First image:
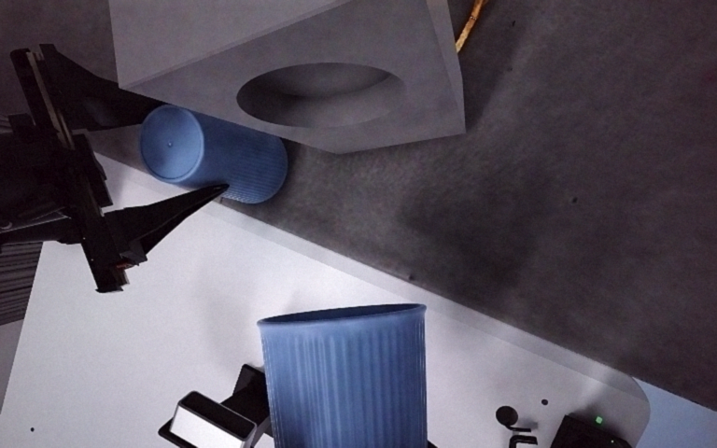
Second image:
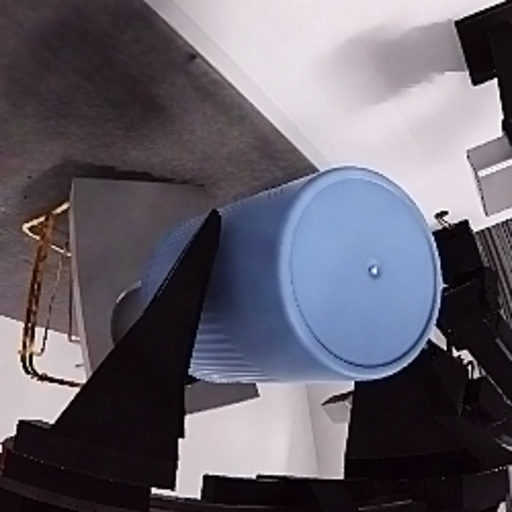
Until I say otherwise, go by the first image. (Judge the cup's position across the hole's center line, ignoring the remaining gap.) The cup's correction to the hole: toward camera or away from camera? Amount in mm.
Away from camera, 8.7 mm.
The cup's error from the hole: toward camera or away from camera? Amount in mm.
Toward camera, 8.7 mm.
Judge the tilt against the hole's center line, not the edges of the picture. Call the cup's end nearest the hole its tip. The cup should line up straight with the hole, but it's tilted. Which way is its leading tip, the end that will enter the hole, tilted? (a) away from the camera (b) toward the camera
a
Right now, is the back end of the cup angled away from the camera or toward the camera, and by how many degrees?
Toward the camera, 15 degrees
